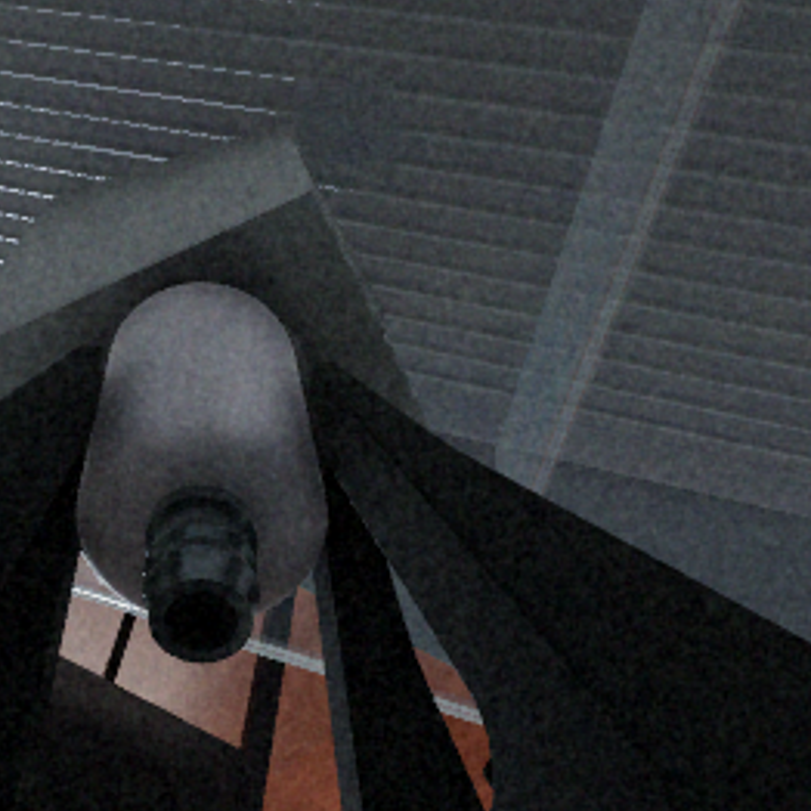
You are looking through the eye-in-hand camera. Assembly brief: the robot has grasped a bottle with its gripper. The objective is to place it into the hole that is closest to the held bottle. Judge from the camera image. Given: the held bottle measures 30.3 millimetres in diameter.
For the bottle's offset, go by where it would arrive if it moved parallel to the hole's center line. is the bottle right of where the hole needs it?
no
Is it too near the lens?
Yes
